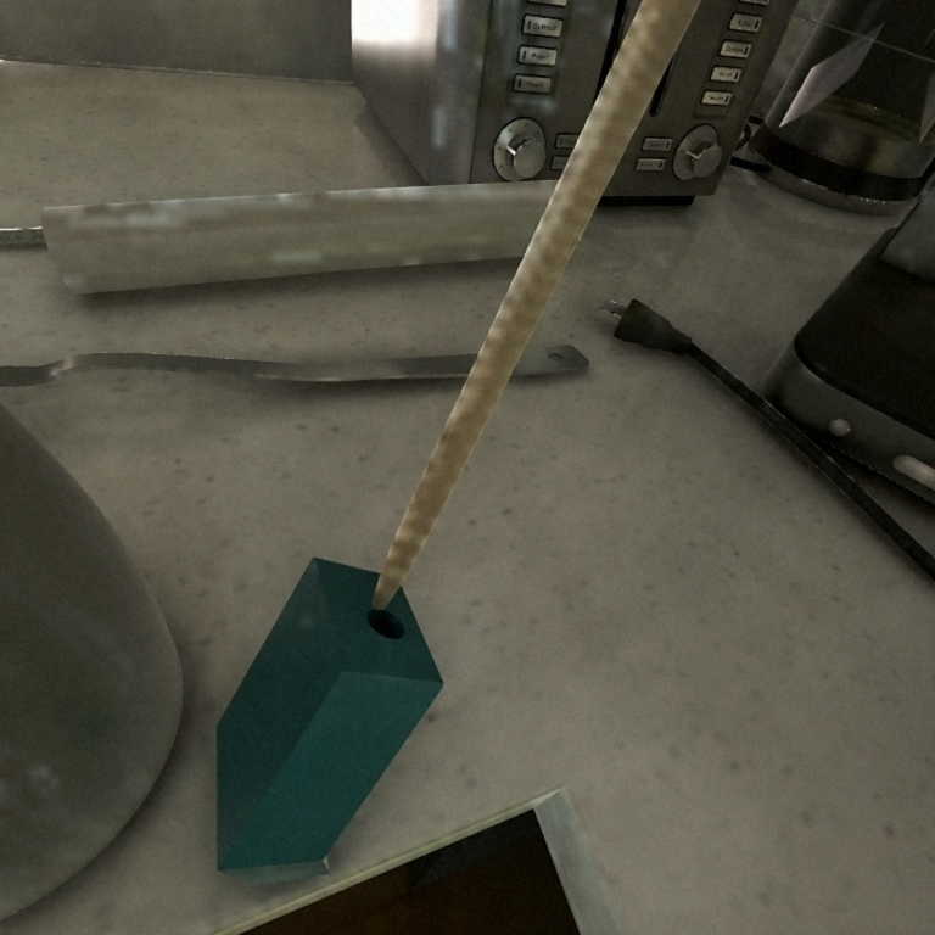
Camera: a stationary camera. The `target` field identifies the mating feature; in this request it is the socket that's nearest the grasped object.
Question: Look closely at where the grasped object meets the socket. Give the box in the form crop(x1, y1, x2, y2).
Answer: crop(300, 480, 480, 660)
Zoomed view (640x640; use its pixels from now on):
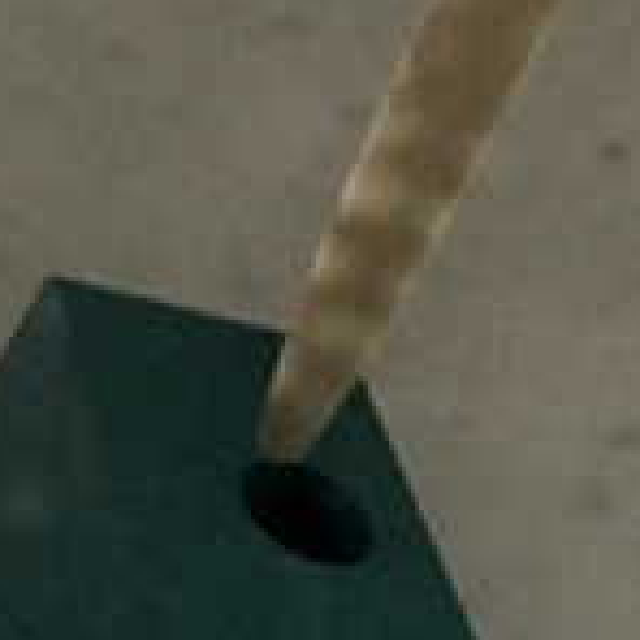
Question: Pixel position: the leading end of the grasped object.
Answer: [276, 451]
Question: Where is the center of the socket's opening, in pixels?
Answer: [307, 510]
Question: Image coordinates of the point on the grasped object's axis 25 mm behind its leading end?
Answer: [463, 67]
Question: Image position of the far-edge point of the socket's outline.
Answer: [328, 475]
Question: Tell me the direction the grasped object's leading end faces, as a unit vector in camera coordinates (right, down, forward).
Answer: [-0.42, 0.83, 0.38]
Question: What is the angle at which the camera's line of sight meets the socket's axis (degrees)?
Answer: 58°
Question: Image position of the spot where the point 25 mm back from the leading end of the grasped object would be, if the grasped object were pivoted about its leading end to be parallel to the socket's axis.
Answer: [518, 64]
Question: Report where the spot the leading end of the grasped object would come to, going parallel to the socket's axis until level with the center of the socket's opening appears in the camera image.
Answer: [258, 481]
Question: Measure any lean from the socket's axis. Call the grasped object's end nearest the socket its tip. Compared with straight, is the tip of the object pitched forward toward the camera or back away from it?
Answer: The tip is pitched back away from the camera.
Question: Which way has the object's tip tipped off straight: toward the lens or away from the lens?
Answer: Away from the lens, by 9°.
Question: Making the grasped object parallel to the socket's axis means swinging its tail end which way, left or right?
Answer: right
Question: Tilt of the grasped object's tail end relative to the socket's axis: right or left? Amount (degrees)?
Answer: left, 5°
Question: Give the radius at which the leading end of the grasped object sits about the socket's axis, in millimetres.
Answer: 3.0 mm
